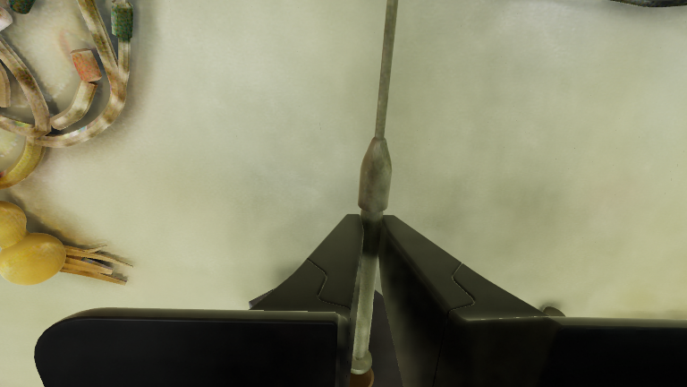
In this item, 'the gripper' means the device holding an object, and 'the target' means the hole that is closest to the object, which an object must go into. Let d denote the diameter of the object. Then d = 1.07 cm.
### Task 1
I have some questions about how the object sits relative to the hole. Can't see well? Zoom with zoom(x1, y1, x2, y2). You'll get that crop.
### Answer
zoom(280, 257, 410, 387)
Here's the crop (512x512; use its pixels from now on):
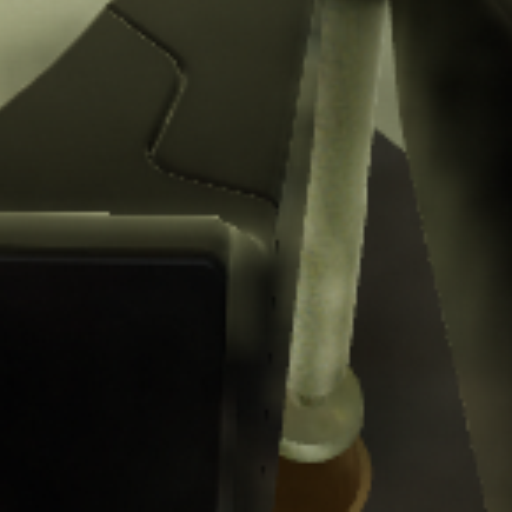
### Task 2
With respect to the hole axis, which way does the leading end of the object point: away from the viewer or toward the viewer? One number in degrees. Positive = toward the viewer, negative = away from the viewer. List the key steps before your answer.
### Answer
If it were straight, the object would be seen about 37° from end-on
It's seen about 35° from end-on
Its rear end leans 37 - 35 = 2° toward the viewer, so its leading end points away from the viewer
Answer: -2
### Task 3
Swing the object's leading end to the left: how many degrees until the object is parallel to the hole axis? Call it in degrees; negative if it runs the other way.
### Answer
-5
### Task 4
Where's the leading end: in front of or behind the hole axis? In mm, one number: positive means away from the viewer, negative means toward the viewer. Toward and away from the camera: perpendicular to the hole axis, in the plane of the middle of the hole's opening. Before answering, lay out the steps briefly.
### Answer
Leading end at [305, 420], hole at [293, 471]
Gap along the axis ≈ 1.2 mm
Pushed straight in, it lands at [305, 429]
Its miss has a component of 41.6 px away from the viewer
Scale that way ≈ 9.64 px/mm
Offset = 41.6 / 9.64 = 4.3 mm
Answer: 4.3
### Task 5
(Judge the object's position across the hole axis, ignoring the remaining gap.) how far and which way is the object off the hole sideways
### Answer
1.3 mm right
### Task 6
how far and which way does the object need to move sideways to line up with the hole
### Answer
1.3 mm left
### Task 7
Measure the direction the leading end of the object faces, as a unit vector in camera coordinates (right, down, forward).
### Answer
[-0.04, 0.86, 0.51]
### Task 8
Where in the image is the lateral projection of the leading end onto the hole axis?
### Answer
[293, 462]
